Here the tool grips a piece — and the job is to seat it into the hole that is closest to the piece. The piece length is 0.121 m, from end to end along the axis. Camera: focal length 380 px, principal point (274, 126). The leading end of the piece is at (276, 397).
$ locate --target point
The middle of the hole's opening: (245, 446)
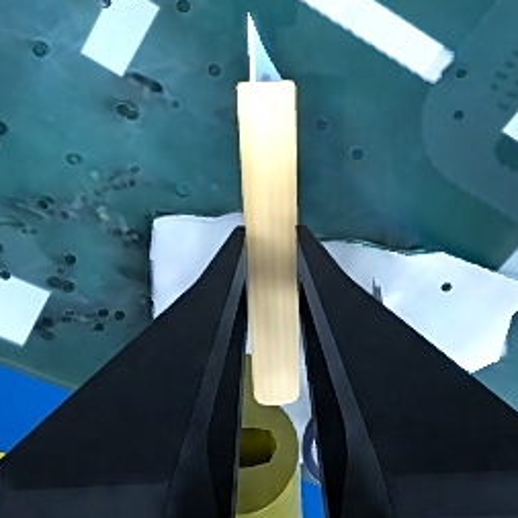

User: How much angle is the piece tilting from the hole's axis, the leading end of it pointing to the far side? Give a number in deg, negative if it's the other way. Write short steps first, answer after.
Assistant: If it were straight, the piece would be seen about 36° from end-on
It's seen about 41° from end-on
Its tail end leans 41 - 36 = 5° to the far side, so its leading end points to the near side
Answer: -5

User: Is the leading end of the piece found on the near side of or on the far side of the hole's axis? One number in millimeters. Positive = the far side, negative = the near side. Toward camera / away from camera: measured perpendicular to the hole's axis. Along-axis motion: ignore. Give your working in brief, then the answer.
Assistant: Leading end at (276, 397), hole at (245, 446)
Gap along the axis ≈ 17.4 mm
Pushed straight in, it lands at (279, 434)
Its miss has a component of 6.6 px to the far side
Scale that way ≈ 3.25 px/mm
Offset = 6.6 / 3.25 = 2.0 mm
Answer: 2.0

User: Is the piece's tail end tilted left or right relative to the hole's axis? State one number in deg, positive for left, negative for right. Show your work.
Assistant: Leading end at (276, 397)
50 mm back along its center line: (272, 261)
If it were straight, that would be at (268, 270)
The difference has a component of 5.2 px right
At about 3.45 px/mm, that's 5.2 / 3.45 = 1.5 mm
Its tail end leans asin(1.5 / 50) = 2° that way, so its leading end points left
Answer: -2
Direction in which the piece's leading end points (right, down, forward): [0.03, 0.97, 0.23]
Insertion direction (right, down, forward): [0.05, 0.95, 0.32]
